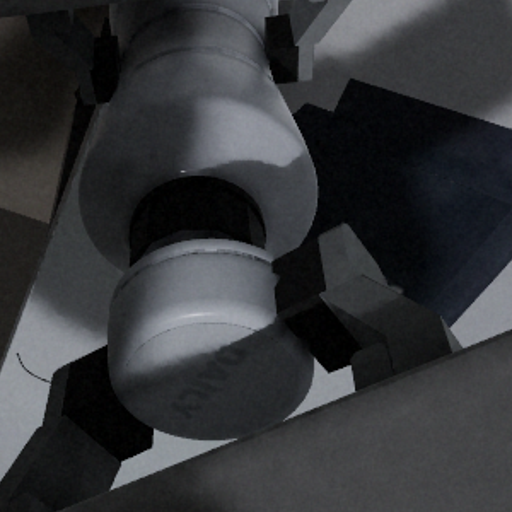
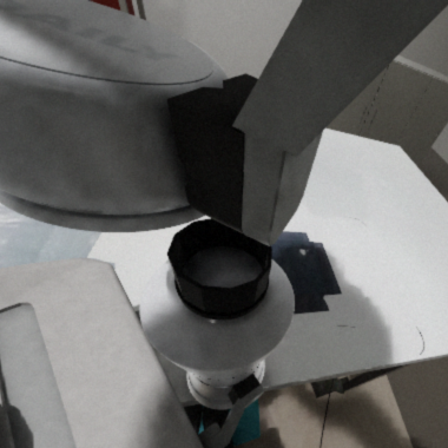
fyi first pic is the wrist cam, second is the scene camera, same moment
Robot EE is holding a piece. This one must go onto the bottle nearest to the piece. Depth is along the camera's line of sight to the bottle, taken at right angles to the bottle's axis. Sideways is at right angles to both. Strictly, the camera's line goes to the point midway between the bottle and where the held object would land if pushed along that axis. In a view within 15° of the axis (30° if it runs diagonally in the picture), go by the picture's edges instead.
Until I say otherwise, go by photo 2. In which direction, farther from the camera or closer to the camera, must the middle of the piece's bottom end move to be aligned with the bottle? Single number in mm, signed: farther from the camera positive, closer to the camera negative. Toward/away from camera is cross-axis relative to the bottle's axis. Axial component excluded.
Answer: 2.4
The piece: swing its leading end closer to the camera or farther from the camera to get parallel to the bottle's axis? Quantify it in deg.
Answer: 0°
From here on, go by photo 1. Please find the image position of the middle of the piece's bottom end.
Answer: (208, 313)
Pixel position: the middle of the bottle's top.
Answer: (197, 278)
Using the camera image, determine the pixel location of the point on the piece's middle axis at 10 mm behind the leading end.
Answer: (209, 349)
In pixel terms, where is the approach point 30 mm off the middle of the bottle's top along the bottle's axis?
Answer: (198, 369)
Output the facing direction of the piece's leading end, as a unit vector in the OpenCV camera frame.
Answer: [0.07, -0.66, 0.75]
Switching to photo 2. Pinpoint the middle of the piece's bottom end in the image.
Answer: (131, 164)
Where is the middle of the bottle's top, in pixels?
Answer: (224, 250)
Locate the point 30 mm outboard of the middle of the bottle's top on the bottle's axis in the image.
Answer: (221, 167)
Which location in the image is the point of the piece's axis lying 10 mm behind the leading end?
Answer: (111, 106)
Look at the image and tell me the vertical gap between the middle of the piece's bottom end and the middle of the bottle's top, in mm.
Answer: 30.9
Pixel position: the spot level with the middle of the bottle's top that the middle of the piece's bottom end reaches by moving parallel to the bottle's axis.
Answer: (165, 261)
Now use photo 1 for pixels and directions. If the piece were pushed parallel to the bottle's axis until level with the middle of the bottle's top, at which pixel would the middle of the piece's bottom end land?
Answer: (205, 221)
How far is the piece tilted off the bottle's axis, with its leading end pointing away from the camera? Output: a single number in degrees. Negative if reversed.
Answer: 0
